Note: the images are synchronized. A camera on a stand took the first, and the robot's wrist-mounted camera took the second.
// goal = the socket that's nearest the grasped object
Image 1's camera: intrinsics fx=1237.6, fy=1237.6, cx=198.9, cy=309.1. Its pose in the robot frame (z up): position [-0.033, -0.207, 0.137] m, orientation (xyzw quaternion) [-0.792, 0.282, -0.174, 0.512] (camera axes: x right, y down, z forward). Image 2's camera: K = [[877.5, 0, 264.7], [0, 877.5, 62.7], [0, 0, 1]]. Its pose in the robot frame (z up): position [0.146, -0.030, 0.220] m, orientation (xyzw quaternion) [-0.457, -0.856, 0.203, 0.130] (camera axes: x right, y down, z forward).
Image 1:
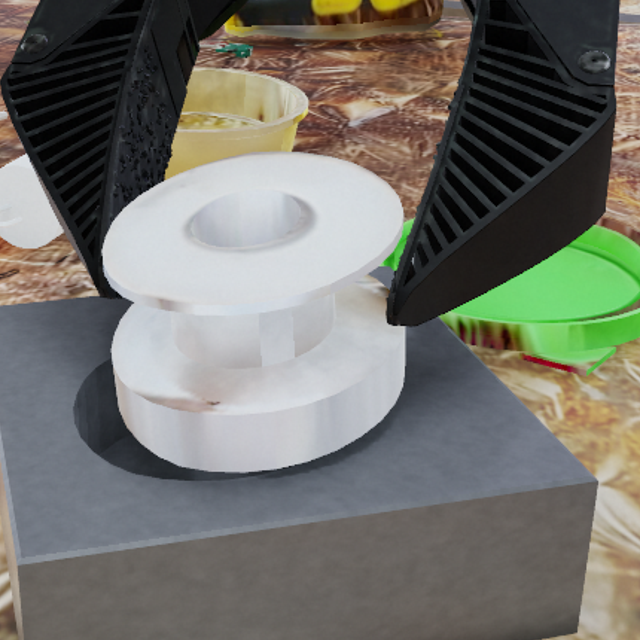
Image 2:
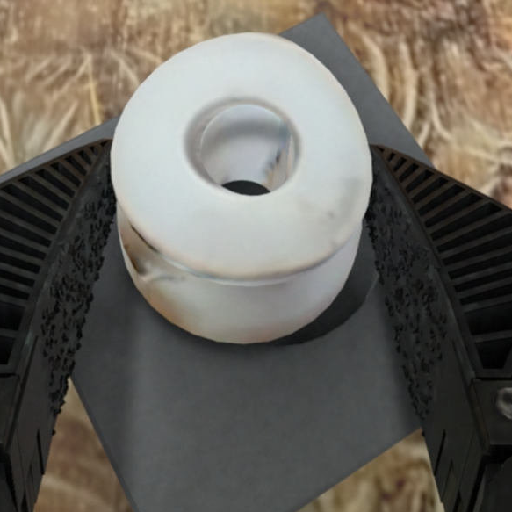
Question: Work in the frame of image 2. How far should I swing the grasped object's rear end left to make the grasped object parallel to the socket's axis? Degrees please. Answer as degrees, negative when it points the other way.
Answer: 0

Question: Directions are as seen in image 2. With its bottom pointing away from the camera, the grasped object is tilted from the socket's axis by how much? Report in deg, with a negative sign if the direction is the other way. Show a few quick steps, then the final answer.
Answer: If it were straight, the grasped object would be seen about 18° from end-on
It's seen about 27° from end-on
Its rear end leans 27 - 18 = 9° farther from the camera, so its bottom points closer to the camera
So: -9

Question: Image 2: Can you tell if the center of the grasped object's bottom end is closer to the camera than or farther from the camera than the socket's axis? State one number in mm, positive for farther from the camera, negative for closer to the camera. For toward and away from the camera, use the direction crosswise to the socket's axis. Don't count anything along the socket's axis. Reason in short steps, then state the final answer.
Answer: Image 2: bottom at [243, 218], socket at [275, 218]
Image 1: bottom at [253, 373], socket at [211, 399]
Let g be the gap along the axis, d the offset away from image 2's camera, and s the offset to the right in image 2
s ≈ -7.1 mm
In image 2 it looks -1.1 mm out along the axis: 0.31 g + 0.95 d + 0.05 s = -1.1
In image 1 it looks 4.5 mm out along the axis: 0.88 g - 0.44 d + 0.19 s = 4.5
Solving: g = 5.4 mm, d = -2.5 mm
So: -2.5
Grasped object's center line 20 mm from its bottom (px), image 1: [246, 277]
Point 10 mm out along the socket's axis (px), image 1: [210, 349]
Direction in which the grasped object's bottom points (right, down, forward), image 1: [0.08, 0.84, 0.54]
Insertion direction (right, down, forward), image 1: [0.01, 0.91, 0.41]
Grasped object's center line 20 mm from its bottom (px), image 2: [247, 172]
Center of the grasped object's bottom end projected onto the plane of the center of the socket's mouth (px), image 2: [243, 225]
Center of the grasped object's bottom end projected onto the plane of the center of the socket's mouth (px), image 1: [253, 400]

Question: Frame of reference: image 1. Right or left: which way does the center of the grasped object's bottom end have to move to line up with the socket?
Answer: Left

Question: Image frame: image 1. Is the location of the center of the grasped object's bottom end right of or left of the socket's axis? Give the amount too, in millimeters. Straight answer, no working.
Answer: 7.5 mm right

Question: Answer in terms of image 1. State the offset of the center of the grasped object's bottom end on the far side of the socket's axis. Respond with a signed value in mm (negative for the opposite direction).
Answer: -0.3
